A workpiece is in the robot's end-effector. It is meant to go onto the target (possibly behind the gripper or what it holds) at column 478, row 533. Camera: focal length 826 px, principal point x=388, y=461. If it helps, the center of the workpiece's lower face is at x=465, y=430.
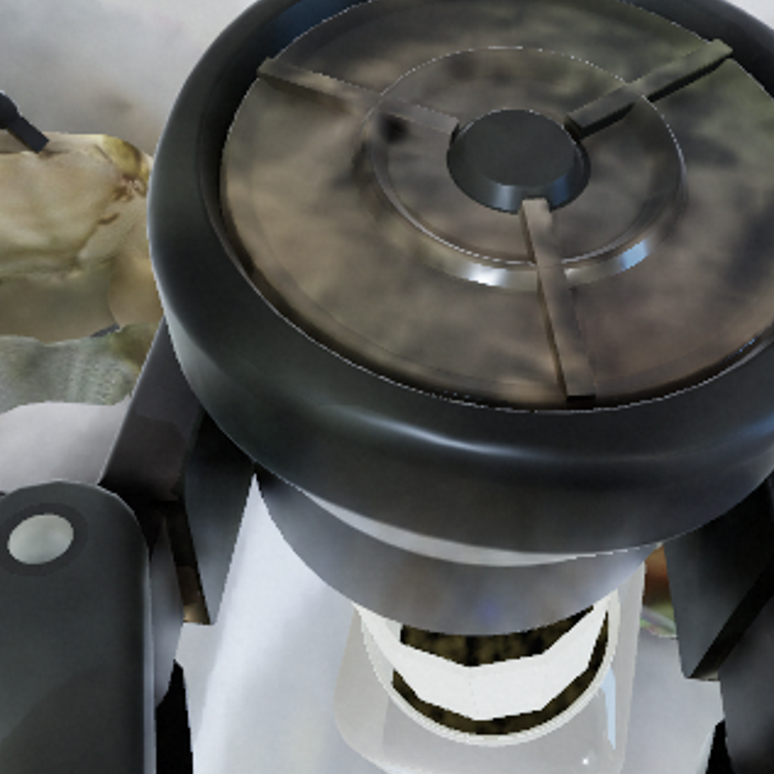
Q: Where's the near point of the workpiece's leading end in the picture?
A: x=489, y=638
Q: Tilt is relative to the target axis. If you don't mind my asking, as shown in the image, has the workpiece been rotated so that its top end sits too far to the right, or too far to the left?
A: Its top end sits 9° too far to the right.
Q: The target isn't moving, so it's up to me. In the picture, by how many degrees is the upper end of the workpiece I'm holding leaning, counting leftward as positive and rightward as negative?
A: -9°
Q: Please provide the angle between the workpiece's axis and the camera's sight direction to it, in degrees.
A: 32
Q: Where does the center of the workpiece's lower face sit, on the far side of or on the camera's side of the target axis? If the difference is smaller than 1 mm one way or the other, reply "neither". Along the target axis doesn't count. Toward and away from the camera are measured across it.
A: neither
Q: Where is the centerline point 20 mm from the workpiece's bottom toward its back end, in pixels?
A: x=488, y=314
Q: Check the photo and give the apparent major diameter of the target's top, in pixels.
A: 284
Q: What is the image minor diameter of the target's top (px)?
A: 262
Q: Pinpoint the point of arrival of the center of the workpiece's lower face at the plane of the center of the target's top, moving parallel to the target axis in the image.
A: x=477, y=536
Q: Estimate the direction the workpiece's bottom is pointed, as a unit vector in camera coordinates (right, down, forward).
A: [-0.02, 0.48, 0.88]
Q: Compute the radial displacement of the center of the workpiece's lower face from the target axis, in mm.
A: 0
